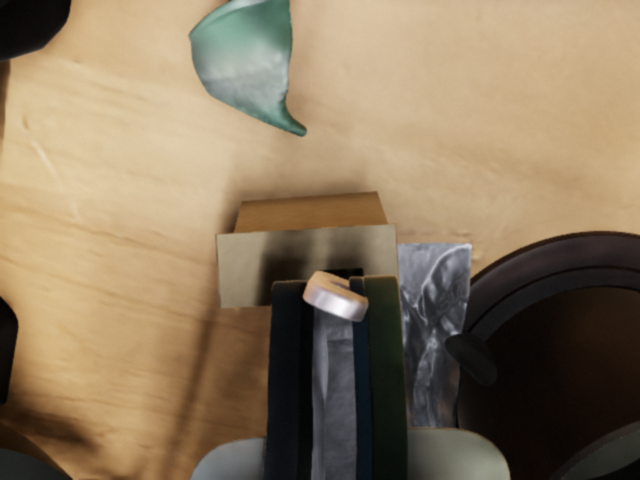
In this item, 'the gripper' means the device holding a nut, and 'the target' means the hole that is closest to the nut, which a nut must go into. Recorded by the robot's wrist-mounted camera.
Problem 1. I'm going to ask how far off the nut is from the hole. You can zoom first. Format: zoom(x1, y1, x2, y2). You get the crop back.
zoom(300, 230, 400, 330)
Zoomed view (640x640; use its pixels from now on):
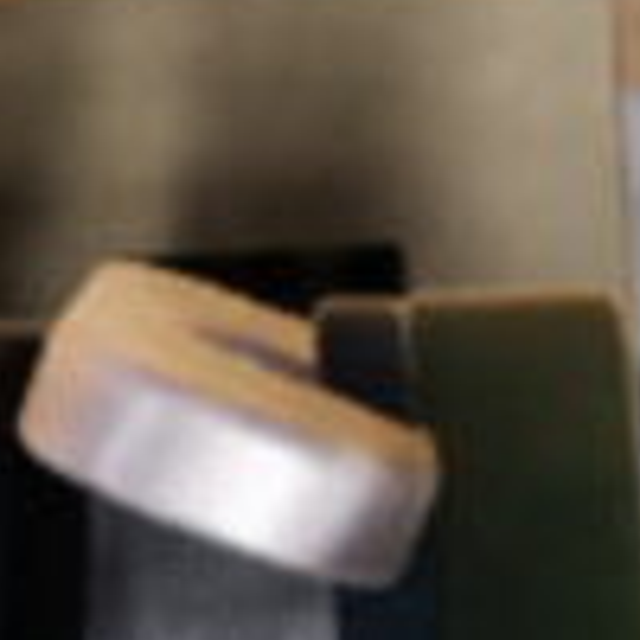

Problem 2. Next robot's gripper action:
Turn the nut 25 deg counterclockwise, as seen from its rear end. Then guide it straight in.

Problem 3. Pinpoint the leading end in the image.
[249, 359]

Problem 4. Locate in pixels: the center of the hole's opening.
[249, 316]

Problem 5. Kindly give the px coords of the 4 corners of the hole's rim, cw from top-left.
[81, 261], [410, 242], [417, 371], [88, 390]

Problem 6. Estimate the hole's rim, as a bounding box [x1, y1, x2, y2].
[81, 242, 417, 390]

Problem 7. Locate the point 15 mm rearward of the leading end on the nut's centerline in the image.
[234, 424]

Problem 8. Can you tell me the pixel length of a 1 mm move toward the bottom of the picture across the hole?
30.0

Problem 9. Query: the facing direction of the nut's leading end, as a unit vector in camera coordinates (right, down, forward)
[0.05, -0.04, 1.00]

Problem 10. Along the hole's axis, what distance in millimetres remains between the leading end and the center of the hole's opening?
Can't tell exactly from nearly end-on: roughly 9 to 24 mm. A side view would help.

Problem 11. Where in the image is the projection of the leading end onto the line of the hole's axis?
[244, 372]

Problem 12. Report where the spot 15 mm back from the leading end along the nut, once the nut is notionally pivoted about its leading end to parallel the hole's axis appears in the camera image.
[245, 412]

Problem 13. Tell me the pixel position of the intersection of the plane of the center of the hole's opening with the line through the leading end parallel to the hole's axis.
[254, 305]
